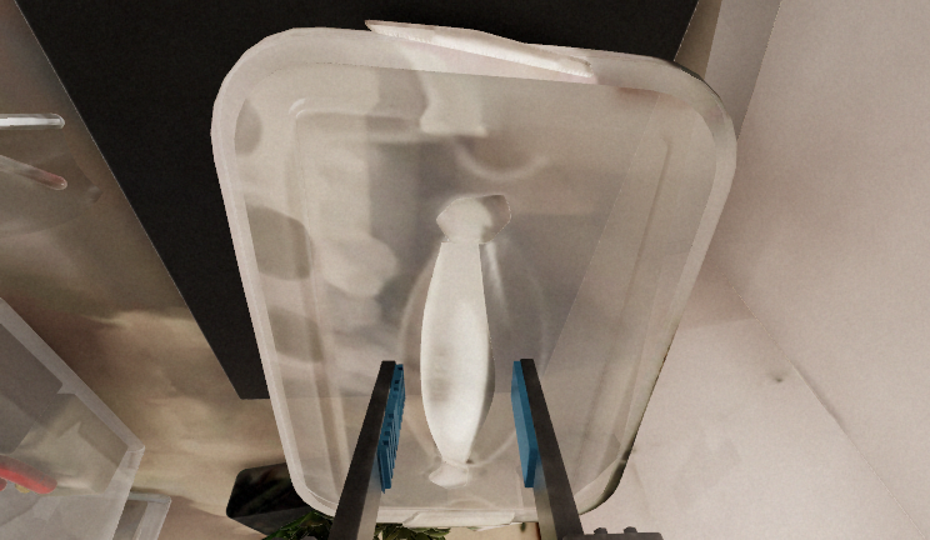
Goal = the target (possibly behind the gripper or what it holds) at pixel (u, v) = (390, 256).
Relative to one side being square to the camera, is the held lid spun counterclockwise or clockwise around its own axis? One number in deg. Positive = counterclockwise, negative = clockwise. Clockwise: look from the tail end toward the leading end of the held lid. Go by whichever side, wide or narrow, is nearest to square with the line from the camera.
-4
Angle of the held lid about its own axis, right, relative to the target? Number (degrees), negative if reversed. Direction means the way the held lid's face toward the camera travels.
-2
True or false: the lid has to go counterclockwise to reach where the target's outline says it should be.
False.
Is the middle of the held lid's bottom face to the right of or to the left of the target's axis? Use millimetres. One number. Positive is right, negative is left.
37
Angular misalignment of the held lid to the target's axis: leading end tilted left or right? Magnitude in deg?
4° right
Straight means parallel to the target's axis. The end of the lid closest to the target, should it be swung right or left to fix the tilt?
It should be swung left.
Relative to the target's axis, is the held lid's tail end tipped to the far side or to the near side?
near side
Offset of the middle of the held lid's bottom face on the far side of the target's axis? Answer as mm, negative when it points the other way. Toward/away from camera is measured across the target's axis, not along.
27
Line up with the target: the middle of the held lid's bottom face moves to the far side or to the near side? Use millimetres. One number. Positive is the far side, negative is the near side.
-27
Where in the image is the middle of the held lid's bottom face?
[468, 350]
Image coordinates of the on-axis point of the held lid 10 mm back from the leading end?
[468, 365]
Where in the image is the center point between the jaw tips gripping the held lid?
[458, 379]
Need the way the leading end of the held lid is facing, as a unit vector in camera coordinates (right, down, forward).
[-0.04, -0.48, 0.88]
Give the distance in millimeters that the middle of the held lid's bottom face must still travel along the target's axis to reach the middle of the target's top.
38 mm
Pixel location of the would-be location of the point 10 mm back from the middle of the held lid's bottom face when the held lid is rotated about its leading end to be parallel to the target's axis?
[469, 369]
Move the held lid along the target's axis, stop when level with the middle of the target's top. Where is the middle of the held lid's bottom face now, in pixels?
[463, 293]
